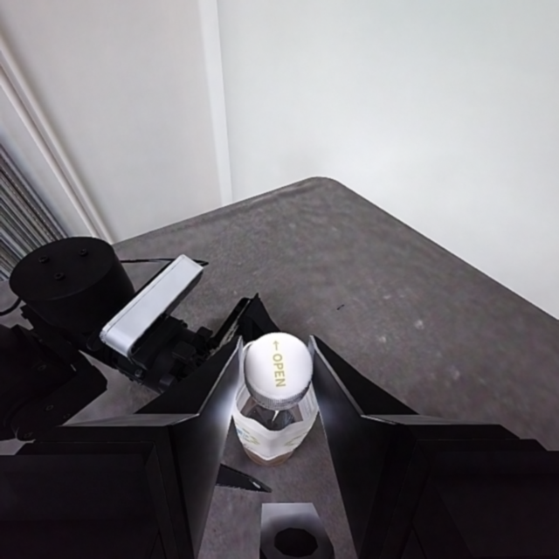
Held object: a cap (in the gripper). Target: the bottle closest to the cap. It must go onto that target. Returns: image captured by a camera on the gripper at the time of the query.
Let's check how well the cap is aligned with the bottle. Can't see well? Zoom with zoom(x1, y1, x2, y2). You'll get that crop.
zoom(200, 320, 390, 510)
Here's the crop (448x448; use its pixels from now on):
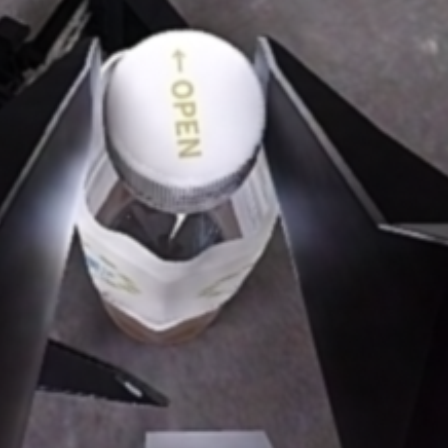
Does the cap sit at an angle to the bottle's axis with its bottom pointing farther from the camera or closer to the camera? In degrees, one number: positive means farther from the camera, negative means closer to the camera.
-1
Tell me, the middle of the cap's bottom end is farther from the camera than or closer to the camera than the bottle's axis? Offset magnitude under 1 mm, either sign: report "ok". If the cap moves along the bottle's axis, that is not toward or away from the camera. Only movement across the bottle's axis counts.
Closer
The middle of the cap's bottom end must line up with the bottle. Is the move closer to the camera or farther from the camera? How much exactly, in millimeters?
Farther, 12 mm
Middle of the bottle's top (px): (188, 78)
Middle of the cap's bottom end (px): (182, 132)
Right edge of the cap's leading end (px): (257, 142)
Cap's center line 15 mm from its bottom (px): (185, 100)
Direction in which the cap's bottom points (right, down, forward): [-0.04, 0.66, 0.75]
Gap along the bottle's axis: 3 mm
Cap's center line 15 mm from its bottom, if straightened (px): (186, 102)
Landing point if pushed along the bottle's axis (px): (182, 137)
